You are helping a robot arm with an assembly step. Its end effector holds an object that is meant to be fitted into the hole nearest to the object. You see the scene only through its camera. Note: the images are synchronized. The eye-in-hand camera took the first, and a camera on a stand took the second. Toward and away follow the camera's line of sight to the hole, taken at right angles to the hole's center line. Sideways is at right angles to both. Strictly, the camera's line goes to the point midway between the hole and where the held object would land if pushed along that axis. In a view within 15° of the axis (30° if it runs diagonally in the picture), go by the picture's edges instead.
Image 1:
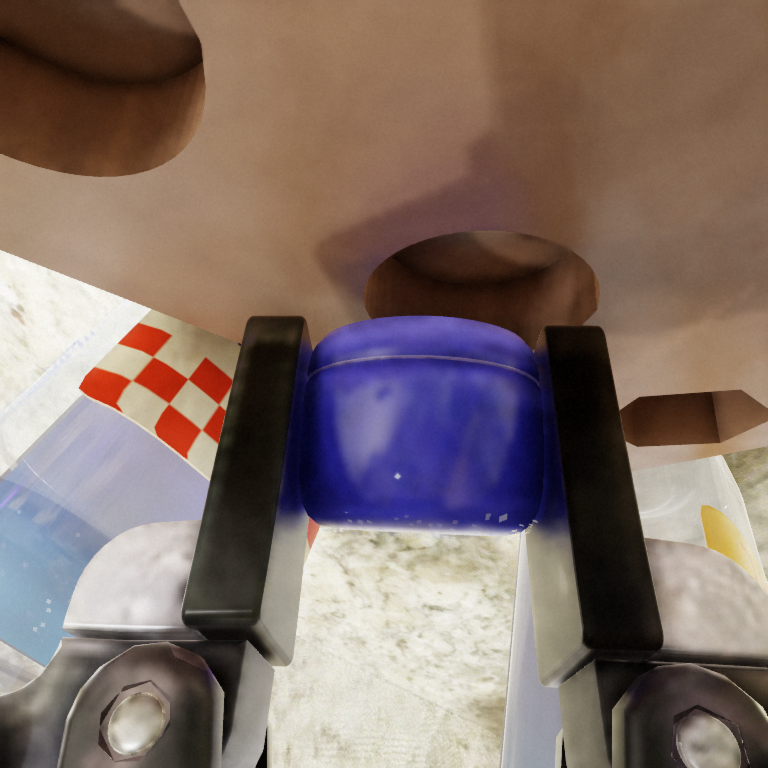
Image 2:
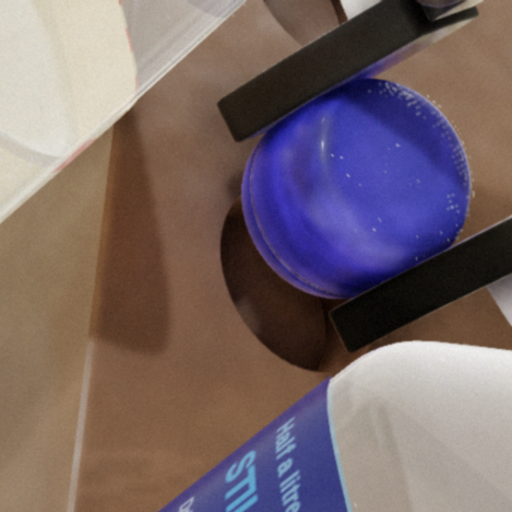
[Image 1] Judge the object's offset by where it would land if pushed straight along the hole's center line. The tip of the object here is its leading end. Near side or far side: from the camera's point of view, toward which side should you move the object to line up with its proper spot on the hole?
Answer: Far side
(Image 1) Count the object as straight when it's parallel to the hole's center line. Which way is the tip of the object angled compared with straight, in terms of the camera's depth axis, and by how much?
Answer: Toward the camera, 10°
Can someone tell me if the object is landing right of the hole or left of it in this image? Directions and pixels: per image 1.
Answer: It's landing left of it.
